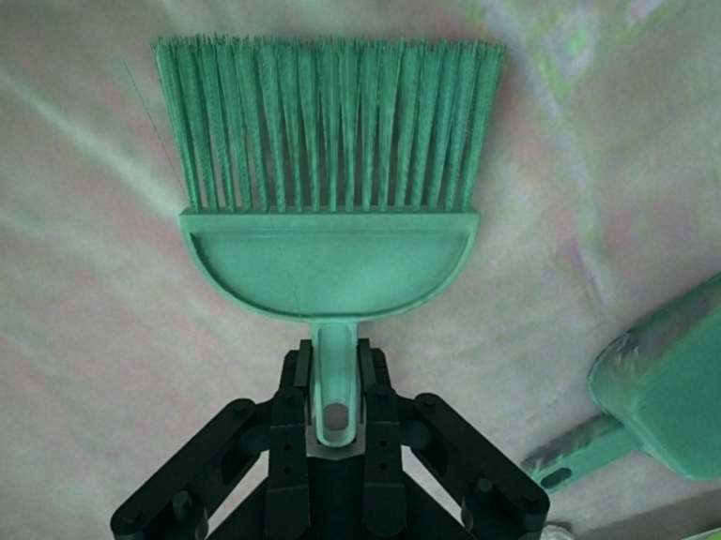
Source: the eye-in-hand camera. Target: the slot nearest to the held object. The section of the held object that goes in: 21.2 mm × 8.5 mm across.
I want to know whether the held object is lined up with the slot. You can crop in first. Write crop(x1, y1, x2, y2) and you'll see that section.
crop(280, 340, 430, 490)
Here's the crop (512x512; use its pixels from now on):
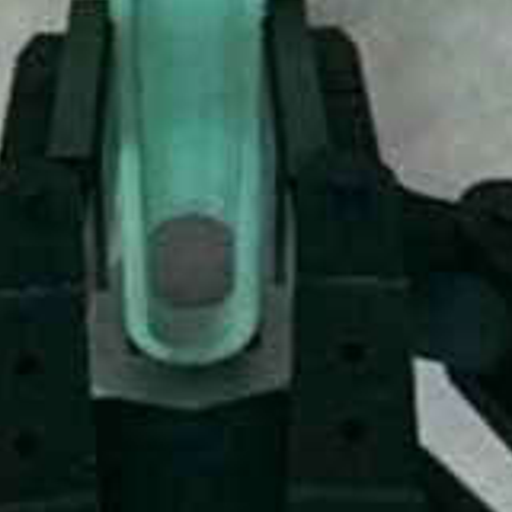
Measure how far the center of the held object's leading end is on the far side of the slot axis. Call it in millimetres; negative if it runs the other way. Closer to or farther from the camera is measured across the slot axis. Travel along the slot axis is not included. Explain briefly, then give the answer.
Leading end at [193, 345], slot at [193, 327]
Gap along the axis ≈ 1.8 mm
Pushed straight in, it lands at [193, 353]
Its miss has a component of 25.2 px toward the camera
Scale that way ≈ 4.92 px/mm
Offset = 25.2 / 4.92 = 5.1 mm
Answer: -5.1
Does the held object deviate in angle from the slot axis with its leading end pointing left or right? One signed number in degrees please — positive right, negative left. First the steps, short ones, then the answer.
Leading end at [193, 345]
50 mm back along its center line: [189, 101]
If it were straight, that would be at [181, 105]
The difference has a component of 8.4 px right
At about 6.82 px/mm, that's 8.4 / 6.82 = 1.2 mm
Its rear end leans asin(1.2 / 50) = 1° that way, so its leading end points left
Answer: -1
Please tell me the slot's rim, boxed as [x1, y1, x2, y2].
[123, 302, 261, 354]
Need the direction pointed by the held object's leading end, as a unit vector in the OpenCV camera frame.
[-0.01, 0.90, 0.44]
